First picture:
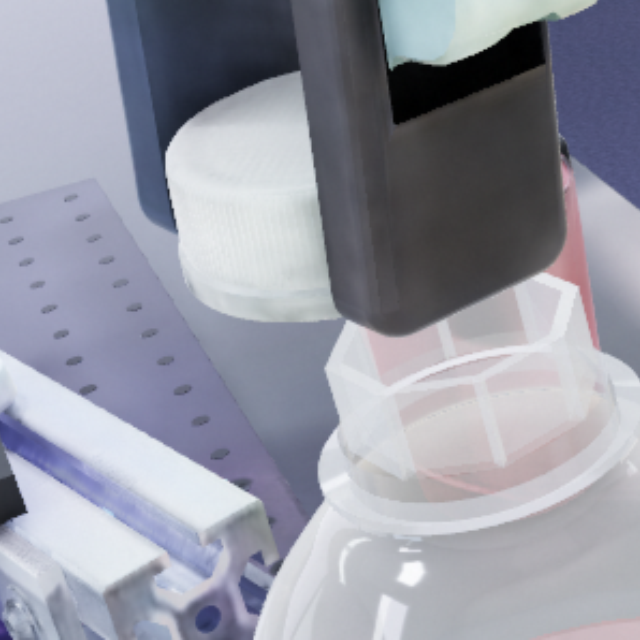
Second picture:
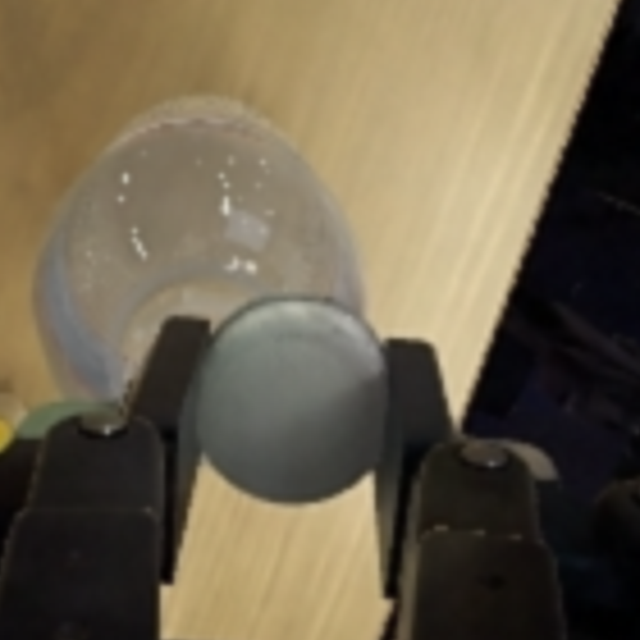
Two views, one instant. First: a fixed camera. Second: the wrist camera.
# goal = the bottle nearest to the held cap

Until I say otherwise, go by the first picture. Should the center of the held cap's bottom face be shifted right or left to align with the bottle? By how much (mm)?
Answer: right, 7.7 mm

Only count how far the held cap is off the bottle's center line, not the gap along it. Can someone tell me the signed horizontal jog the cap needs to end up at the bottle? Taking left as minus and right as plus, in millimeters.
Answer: +7.7 mm

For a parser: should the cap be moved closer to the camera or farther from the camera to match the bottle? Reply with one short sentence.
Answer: It should be moved closer to the camera.

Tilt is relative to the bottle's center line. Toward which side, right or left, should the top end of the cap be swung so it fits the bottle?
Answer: left

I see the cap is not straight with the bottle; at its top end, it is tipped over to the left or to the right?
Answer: It is tipped to the right.

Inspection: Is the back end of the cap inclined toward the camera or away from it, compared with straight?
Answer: The back end is inclined 4° toward the camera.
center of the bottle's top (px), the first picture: (452, 326)
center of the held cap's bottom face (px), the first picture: (340, 242)
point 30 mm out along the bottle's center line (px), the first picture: (368, 19)
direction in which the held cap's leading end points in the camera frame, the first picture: [0.13, 0.89, 0.43]
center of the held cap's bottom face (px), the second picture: (294, 386)
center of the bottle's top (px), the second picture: (203, 375)
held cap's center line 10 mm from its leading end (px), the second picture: (294, 410)
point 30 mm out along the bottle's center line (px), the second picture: (202, 447)
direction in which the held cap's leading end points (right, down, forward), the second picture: [-0.07, -0.31, 0.95]
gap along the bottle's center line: 6.3 mm
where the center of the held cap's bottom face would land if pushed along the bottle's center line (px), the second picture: (291, 374)
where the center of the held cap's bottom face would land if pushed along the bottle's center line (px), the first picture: (357, 301)
